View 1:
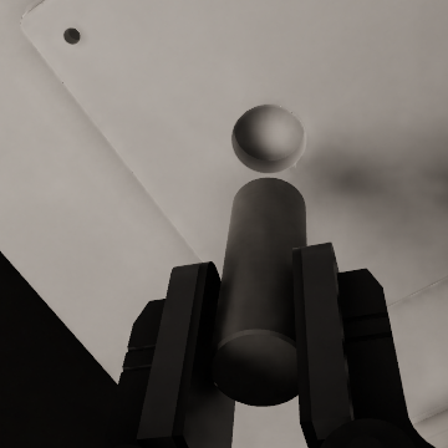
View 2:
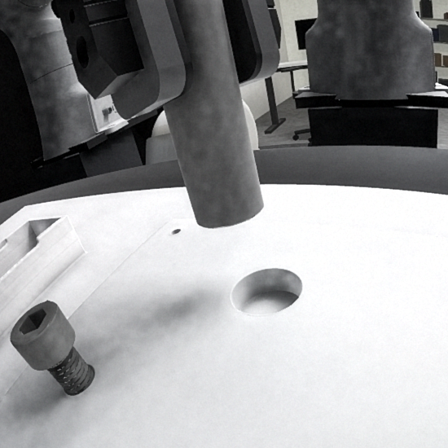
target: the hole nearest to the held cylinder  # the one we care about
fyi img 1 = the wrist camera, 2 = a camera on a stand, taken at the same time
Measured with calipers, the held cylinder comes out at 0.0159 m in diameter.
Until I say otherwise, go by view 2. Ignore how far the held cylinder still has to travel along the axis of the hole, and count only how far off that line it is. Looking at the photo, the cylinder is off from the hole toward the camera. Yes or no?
No
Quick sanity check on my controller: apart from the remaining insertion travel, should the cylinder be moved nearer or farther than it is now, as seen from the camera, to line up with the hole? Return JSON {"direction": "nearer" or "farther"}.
{"direction": "nearer"}
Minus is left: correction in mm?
3.8 mm
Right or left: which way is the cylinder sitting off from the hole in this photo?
left
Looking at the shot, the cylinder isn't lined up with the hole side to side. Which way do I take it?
Right
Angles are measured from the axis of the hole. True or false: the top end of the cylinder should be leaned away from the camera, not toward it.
False
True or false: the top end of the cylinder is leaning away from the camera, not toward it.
True
